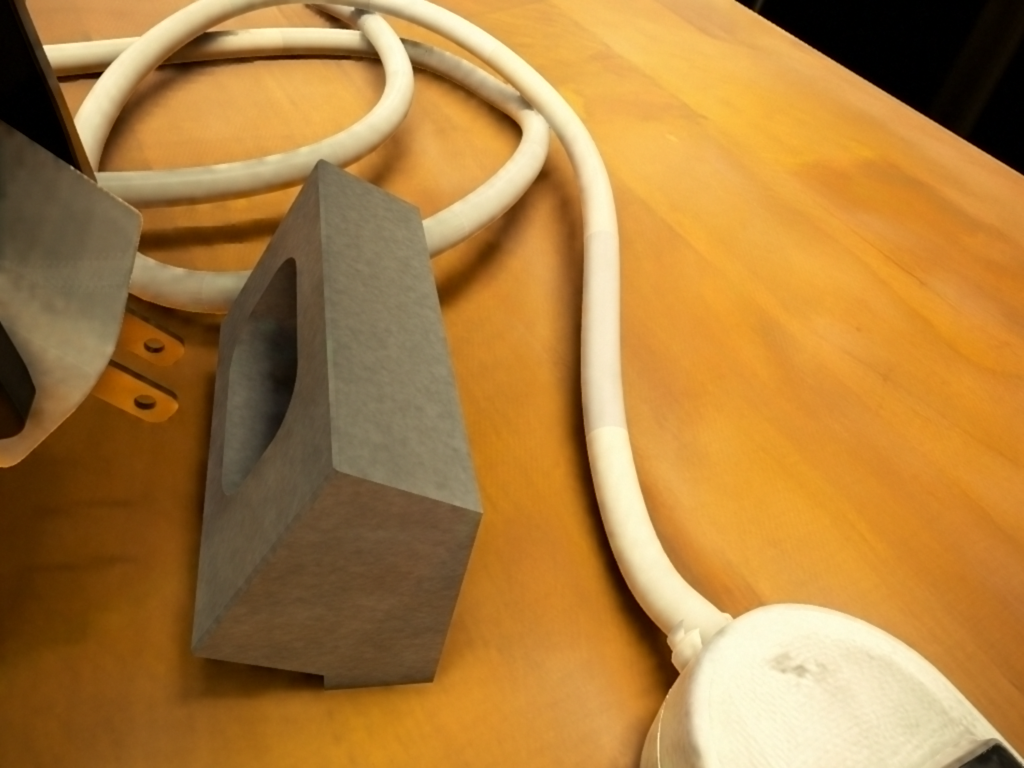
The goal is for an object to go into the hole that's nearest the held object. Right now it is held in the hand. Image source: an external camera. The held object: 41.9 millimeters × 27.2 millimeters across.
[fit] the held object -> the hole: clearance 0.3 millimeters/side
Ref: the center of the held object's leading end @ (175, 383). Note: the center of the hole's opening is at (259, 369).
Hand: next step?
Tilt the object's rear end 10.6° down in the image and 10.1° away from the camera, pivoting on its leading end. Shift the object 6.4 mm up in the image and 4.8 mm away from the camera. Then slide it straight in.
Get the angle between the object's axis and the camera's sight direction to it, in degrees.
69.4
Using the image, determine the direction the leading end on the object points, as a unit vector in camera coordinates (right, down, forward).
[0.62, 0.47, 0.63]
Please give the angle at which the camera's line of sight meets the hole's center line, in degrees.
74.8
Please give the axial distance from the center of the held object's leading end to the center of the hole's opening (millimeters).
12.9
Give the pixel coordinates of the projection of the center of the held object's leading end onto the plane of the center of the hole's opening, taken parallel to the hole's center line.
(254, 408)
